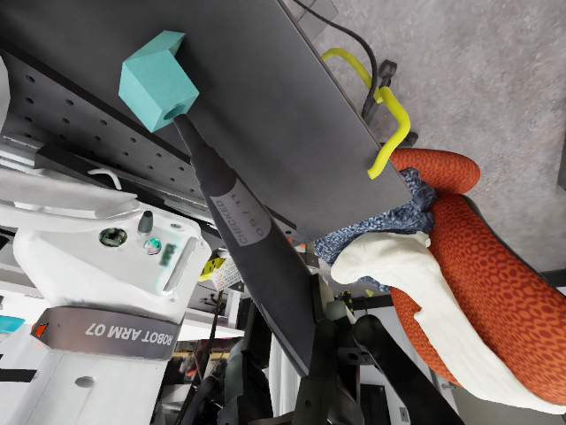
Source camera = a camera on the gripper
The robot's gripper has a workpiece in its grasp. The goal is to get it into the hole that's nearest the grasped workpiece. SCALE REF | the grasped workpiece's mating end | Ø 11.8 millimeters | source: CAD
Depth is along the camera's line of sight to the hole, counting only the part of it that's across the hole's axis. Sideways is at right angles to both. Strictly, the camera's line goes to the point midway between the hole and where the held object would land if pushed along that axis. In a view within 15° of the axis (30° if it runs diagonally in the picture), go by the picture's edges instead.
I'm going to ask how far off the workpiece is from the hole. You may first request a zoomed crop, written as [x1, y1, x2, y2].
[140, 70, 240, 170]
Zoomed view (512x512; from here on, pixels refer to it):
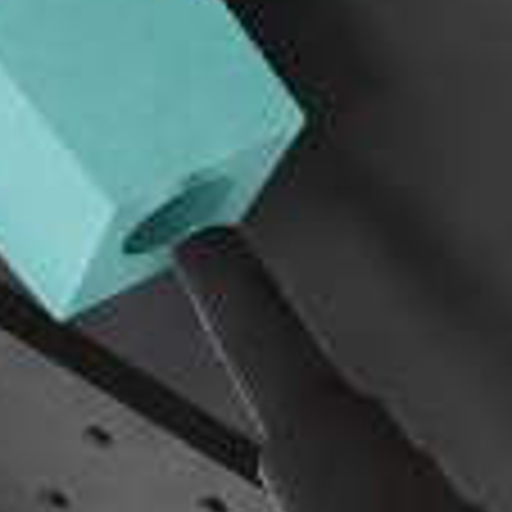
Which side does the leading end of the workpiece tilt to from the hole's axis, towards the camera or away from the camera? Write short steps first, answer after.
If it were straight, the workpiece would be seen about 79° from end-on
It's seen about 62° from end-on
Its back end leans 79 - 62 = 17° towards the camera, so its leading end points away from the camera
=> Away
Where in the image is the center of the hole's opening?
(179, 216)
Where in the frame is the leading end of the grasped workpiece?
(208, 248)
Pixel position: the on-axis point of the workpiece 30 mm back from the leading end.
(328, 444)
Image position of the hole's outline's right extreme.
(235, 178)
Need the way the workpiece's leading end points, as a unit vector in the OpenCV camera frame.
[-0.51, -0.86, -0.06]
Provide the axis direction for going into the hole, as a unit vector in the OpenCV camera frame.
[-0.55, -0.76, -0.36]
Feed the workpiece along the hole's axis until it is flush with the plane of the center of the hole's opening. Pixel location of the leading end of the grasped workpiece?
(182, 215)
